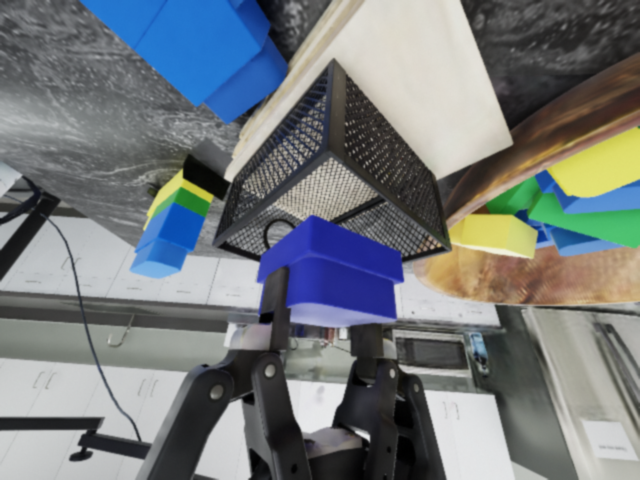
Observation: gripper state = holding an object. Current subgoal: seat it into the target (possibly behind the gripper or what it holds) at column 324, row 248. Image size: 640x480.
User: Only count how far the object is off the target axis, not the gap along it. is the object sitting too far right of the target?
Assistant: yes
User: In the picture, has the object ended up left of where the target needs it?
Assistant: No
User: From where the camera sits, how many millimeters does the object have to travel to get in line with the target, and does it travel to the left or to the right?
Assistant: 1.5 mm, to the left
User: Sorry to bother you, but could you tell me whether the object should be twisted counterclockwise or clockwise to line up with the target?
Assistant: Clockwise
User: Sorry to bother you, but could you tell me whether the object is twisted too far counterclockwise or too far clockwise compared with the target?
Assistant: Counterclockwise
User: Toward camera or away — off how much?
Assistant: 6.4 mm away from the camera.
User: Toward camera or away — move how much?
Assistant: 6.4 mm toward the camera.
